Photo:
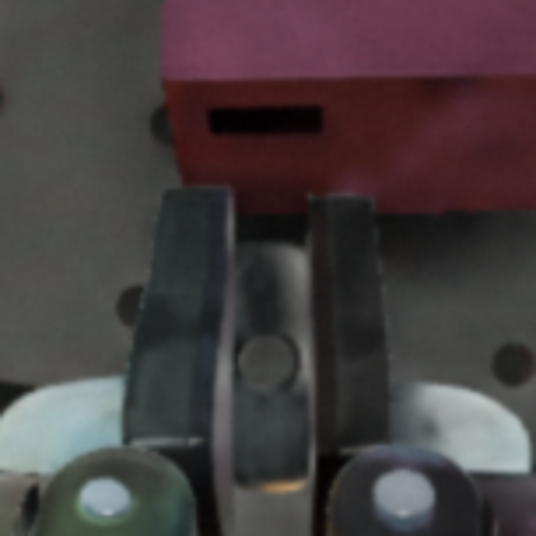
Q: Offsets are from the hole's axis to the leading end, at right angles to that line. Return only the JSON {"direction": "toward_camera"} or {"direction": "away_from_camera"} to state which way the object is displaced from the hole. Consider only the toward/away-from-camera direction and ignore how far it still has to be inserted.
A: {"direction": "toward_camera"}
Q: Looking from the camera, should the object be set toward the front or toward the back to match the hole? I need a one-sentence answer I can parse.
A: It should be set toward the back.
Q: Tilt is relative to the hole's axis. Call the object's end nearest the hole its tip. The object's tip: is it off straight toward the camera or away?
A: Toward, by 8°.
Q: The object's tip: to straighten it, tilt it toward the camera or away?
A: Away, by 8°.
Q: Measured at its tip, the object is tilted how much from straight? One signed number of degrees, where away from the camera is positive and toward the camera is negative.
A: -8°
